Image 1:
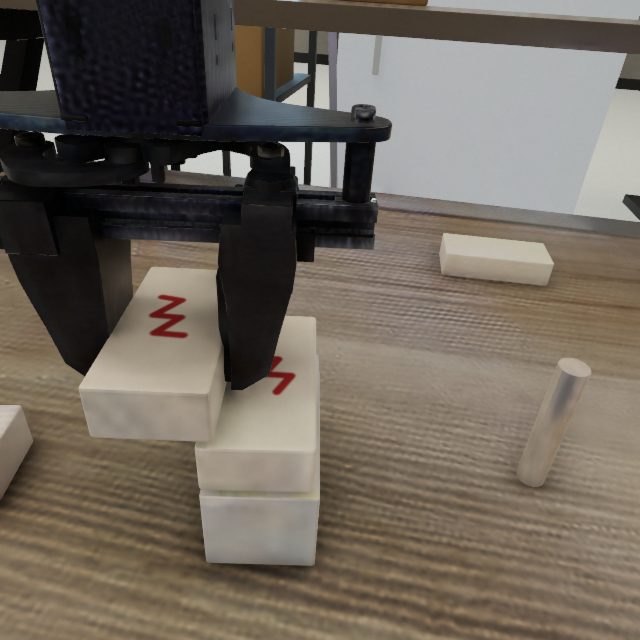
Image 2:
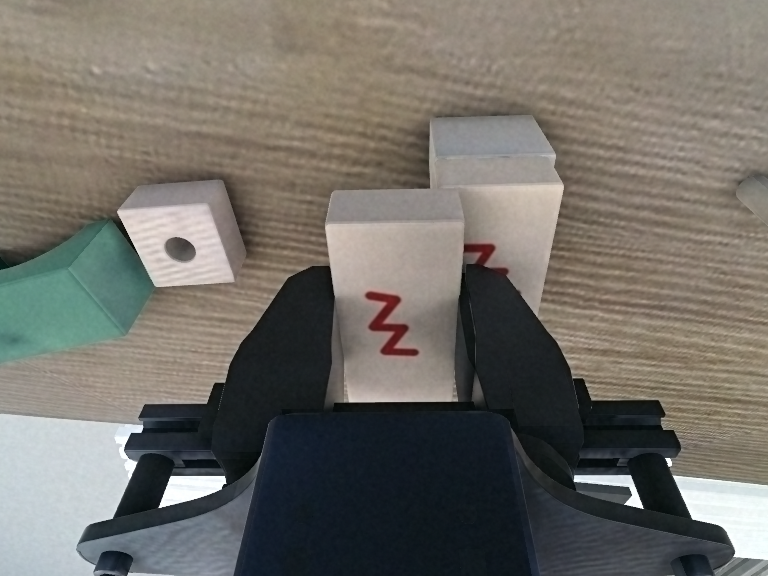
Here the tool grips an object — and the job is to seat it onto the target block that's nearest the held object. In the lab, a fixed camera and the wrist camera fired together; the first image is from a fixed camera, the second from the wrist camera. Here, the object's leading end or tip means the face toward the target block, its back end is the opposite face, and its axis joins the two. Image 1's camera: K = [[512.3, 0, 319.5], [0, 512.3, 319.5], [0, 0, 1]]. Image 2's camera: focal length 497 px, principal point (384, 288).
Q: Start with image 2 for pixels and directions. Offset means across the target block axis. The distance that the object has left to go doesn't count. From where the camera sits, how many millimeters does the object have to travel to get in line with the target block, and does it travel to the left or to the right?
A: 24.2 mm, to the right

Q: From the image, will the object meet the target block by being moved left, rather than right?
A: No
